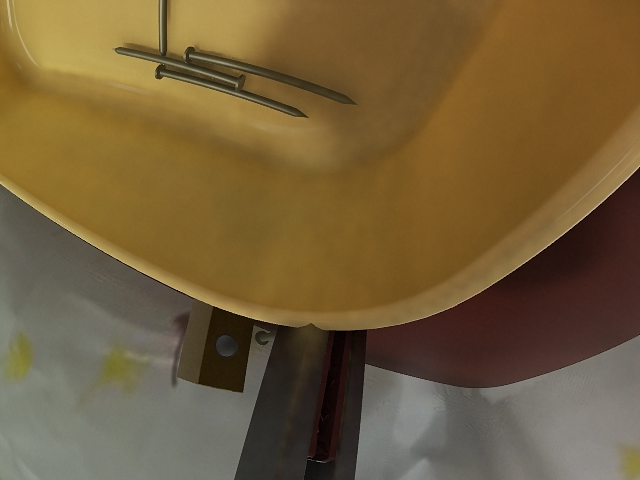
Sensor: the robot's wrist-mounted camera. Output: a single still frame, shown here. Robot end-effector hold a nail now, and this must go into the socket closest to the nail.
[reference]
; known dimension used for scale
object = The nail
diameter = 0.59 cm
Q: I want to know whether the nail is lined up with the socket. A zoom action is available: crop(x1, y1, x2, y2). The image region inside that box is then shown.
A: crop(200, 300, 300, 400)
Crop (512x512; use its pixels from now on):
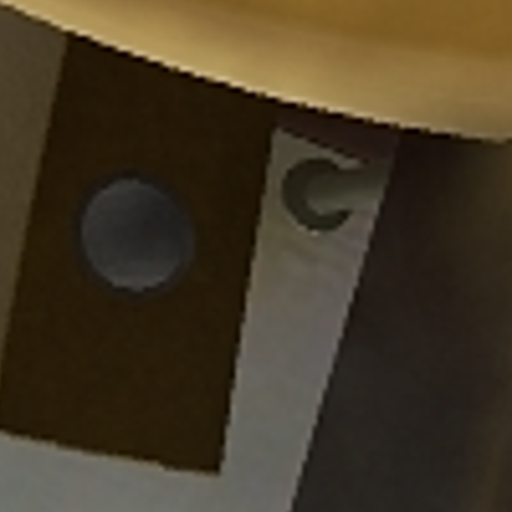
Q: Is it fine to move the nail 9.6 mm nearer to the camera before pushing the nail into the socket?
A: Yes. It's already straight, so go ahead.
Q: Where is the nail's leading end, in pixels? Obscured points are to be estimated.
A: (314, 196)
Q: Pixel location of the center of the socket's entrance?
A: (133, 234)
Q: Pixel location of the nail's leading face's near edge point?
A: (280, 202)
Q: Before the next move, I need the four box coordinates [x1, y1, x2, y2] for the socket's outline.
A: [81, 180, 185, 289]
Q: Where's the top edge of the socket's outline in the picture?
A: (123, 180)
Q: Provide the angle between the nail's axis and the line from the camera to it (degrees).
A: 26
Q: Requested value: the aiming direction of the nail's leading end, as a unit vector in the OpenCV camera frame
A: [-0.60, 0.38, 0.71]
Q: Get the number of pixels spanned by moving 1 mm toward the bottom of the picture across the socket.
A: 11.7
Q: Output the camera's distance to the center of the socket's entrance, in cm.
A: 12.9 cm
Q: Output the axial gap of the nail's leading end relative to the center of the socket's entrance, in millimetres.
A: 16.2
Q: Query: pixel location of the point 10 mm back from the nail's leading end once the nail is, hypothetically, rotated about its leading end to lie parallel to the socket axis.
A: (375, 185)
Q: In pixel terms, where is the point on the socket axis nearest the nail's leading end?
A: (204, 224)
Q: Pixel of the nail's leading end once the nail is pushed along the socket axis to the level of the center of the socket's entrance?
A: (233, 210)
